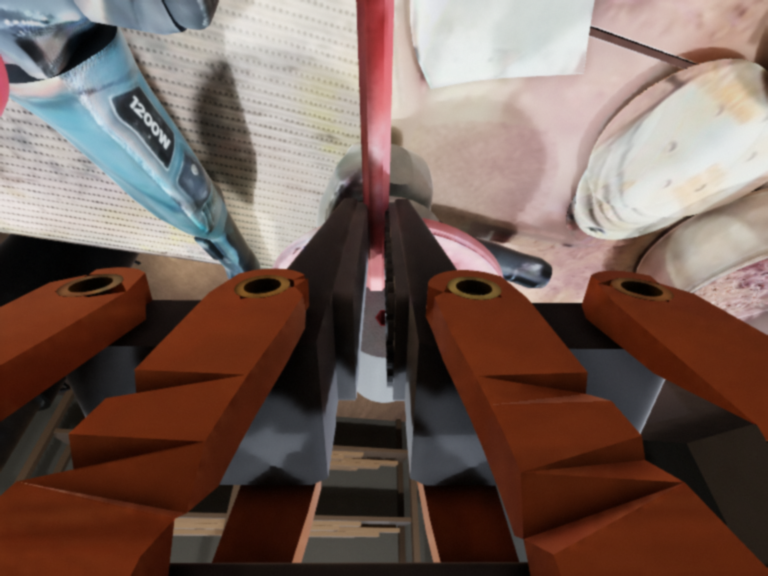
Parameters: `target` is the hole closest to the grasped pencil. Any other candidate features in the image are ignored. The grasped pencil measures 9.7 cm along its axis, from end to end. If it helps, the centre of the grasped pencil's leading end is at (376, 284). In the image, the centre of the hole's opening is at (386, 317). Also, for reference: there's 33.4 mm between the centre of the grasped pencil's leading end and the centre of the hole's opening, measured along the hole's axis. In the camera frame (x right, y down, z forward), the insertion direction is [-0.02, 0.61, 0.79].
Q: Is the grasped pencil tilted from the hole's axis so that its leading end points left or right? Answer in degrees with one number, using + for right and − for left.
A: 0.5
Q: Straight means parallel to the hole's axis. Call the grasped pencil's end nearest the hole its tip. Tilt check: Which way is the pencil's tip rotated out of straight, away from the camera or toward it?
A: The tip is rotated 5.8° toward the camera.
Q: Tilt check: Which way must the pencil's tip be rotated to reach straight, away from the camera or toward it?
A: The tip must be rotated 5.8° away from the camera.
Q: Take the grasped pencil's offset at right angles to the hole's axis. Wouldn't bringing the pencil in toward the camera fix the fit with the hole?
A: No
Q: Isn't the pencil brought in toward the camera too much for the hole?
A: Yes
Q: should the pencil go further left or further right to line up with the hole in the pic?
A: further right
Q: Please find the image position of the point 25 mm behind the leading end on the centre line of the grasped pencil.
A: (376, 228)
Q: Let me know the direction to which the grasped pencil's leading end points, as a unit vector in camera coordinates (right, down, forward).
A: [-0.01, 0.69, 0.72]
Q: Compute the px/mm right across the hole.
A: 2.2
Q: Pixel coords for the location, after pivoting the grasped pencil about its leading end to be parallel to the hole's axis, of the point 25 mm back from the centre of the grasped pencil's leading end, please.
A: (376, 233)
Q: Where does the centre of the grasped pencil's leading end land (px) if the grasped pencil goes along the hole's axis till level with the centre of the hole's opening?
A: (376, 331)
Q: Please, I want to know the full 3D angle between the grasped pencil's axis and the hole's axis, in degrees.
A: 5.8 deg
